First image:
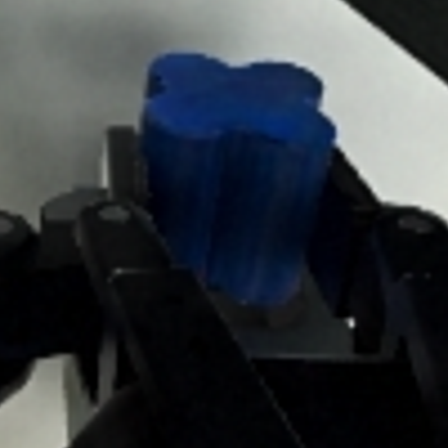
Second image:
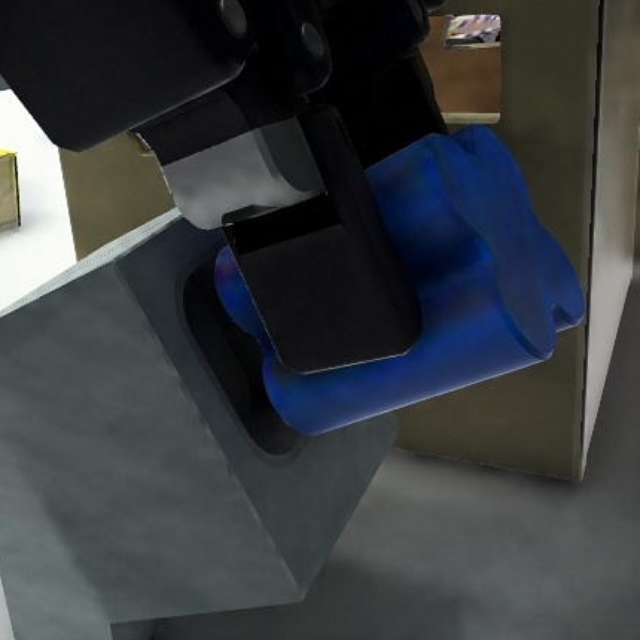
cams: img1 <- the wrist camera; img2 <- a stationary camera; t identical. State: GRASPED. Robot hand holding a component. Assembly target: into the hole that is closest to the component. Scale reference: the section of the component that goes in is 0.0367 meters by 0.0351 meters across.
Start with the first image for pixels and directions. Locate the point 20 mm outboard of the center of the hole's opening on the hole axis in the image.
[217, 198]

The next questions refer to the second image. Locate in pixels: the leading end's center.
[294, 325]

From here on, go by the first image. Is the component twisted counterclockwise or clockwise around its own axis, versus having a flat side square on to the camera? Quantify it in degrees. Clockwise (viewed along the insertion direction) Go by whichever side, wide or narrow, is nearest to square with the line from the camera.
Counterclockwise, 6°

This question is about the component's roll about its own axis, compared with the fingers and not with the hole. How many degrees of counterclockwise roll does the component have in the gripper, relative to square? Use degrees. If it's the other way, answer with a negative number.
-7

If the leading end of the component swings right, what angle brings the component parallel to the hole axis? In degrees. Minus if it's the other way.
+1

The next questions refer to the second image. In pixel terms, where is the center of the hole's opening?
[264, 338]

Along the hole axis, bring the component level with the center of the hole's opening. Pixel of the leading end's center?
[263, 336]

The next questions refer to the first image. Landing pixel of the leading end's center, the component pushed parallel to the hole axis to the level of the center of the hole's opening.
[207, 272]

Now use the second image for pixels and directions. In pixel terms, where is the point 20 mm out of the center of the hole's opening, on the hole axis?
[361, 302]

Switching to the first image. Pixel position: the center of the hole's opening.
[207, 271]

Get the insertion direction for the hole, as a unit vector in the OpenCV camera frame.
[-0.04, 0.89, 0.46]

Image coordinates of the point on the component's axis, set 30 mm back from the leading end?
[228, 134]

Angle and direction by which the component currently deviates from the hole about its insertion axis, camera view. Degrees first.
10° clockwise

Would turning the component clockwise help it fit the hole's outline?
No.

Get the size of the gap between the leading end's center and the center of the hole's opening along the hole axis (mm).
6.7 mm

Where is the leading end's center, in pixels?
[210, 248]
